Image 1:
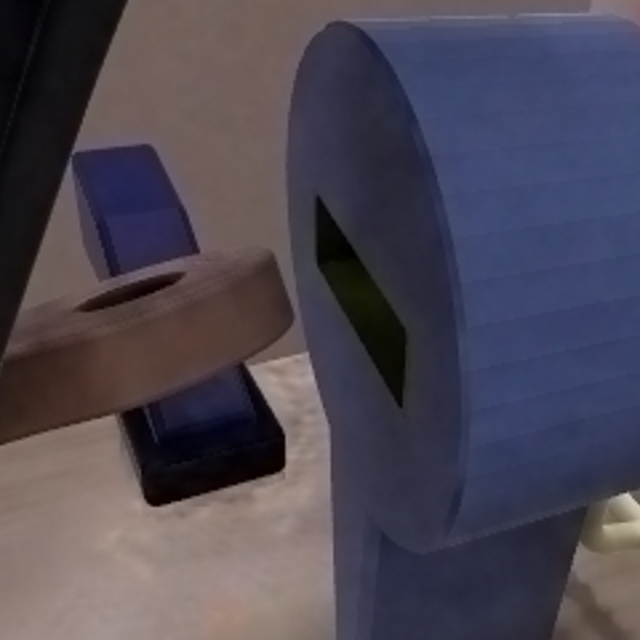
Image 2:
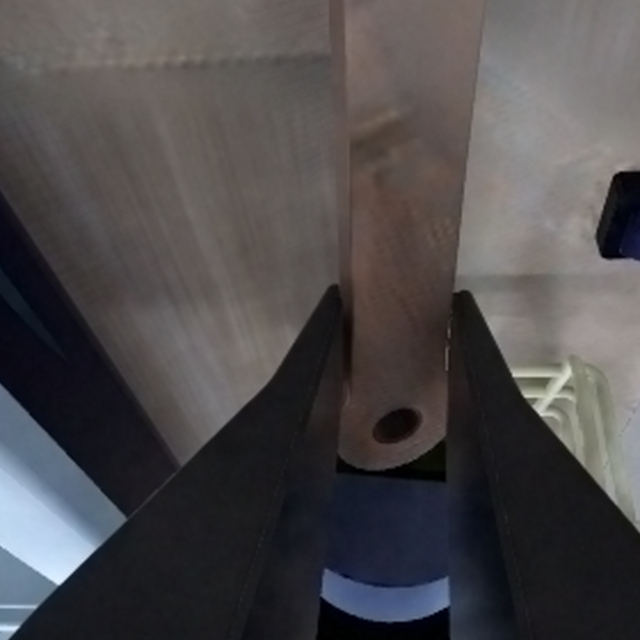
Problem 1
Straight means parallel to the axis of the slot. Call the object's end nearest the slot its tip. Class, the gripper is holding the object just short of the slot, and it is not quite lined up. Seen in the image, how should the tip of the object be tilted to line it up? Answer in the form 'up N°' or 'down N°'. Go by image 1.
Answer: down 10°

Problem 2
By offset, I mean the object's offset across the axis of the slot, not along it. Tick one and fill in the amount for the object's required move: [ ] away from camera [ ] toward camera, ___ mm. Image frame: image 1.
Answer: Away from camera, 1.7 mm

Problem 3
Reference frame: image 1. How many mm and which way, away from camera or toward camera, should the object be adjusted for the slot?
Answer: 1.7 mm away from the camera.

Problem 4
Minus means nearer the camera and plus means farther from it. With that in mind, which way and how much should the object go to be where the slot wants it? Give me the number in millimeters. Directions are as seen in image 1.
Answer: +1.7 mm

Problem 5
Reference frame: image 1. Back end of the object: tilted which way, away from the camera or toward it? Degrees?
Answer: Away from the camera, 7°

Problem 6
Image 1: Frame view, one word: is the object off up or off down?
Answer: up
